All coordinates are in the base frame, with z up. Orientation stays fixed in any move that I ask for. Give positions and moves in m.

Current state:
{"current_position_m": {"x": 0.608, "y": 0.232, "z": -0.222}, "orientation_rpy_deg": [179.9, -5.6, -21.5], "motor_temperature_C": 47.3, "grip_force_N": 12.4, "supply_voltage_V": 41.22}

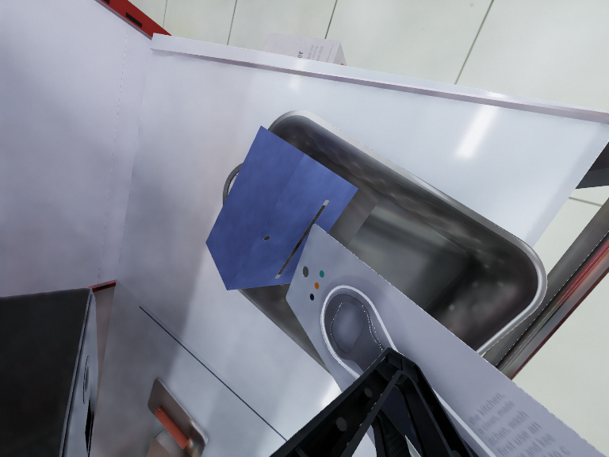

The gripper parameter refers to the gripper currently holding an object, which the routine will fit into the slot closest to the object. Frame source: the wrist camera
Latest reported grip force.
12.4 N
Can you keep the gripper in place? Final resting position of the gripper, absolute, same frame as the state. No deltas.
{"x": 0.608, "y": 0.232, "z": -0.222}
